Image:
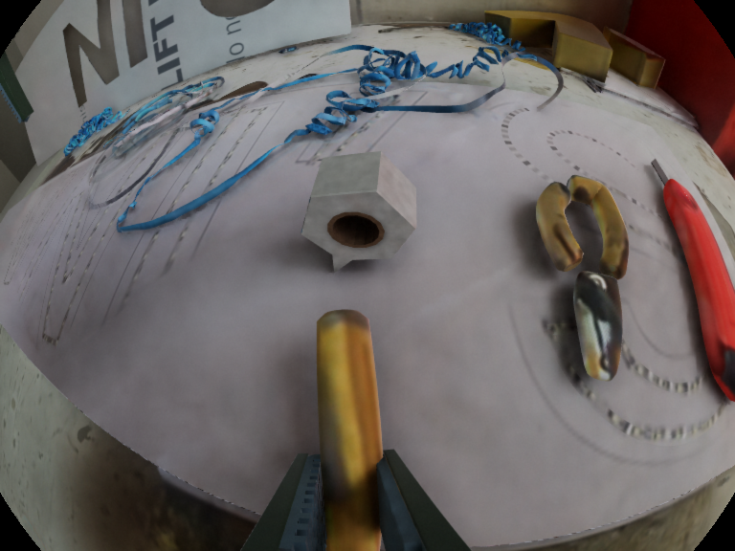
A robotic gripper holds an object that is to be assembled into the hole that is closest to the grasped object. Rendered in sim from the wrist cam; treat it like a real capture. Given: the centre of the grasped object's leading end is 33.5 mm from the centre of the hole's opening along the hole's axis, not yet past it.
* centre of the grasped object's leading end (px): (343, 313)
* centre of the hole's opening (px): (355, 231)
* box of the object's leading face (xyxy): [321, 307, 365, 317]
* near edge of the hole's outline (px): (358, 215)
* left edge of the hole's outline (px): (331, 227)
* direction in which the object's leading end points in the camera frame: [-0.03, -0.94, 0.35]
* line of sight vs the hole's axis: 52°
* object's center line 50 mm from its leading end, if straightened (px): (322, 482)
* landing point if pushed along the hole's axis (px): (356, 226)
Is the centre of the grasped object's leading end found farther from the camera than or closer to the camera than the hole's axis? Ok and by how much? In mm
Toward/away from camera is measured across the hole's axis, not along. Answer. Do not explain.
closer, 2.5 mm
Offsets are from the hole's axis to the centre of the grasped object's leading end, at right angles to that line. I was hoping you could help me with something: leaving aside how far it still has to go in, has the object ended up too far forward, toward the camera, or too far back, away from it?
forward
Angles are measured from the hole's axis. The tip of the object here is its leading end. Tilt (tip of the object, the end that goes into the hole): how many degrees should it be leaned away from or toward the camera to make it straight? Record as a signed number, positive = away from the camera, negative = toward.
9°
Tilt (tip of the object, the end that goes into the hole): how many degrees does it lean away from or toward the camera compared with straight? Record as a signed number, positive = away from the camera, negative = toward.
-9°
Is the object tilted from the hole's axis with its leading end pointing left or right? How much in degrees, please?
left, 8°
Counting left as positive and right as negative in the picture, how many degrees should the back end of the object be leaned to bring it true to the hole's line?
8°
